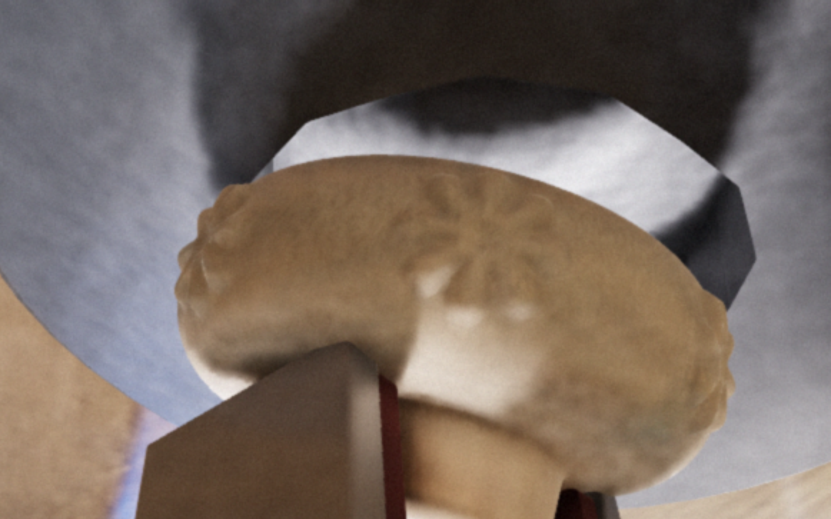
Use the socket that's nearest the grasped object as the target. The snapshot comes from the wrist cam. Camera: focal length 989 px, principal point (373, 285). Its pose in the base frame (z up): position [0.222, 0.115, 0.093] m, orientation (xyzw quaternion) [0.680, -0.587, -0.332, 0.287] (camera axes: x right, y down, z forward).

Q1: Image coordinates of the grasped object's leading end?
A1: (460, 269)

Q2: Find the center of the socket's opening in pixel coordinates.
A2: (487, 274)

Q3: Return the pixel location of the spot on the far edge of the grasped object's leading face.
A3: (464, 351)

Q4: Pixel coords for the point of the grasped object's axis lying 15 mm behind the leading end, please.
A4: (429, 410)

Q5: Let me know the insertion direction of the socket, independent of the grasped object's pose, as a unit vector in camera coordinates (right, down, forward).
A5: [0.12, -0.78, 0.62]

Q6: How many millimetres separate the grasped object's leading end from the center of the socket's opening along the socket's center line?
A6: 9 mm

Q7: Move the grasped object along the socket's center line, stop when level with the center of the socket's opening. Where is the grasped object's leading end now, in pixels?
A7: (465, 207)

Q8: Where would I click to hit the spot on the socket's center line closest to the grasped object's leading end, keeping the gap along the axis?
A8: (484, 335)

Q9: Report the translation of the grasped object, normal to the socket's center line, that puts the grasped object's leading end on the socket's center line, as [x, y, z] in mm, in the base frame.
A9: [-10.4, -4.3, 0.0]

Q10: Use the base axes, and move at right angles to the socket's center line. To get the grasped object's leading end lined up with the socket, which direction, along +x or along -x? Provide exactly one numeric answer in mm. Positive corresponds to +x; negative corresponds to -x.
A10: -10

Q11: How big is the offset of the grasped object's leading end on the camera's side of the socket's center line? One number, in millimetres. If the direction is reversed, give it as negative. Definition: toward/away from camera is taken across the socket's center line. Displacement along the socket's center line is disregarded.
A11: 11

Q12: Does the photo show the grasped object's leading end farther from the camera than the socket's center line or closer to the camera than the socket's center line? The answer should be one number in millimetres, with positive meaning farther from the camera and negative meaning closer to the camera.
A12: -11

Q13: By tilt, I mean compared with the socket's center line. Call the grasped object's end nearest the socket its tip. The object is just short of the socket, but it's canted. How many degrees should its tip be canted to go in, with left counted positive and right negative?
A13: +7.6°

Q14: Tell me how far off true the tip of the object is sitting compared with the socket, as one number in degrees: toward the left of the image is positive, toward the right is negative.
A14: -7.6°

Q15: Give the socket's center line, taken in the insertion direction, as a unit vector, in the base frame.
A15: [0.00, 0.00, -1.00]

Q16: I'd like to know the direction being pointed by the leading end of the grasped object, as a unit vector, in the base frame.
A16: [0.27, -0.10, -0.96]

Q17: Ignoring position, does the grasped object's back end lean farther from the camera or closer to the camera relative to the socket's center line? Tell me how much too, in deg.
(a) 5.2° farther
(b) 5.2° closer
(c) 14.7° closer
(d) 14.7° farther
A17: d

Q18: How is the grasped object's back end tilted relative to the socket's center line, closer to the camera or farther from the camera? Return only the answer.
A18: Farther
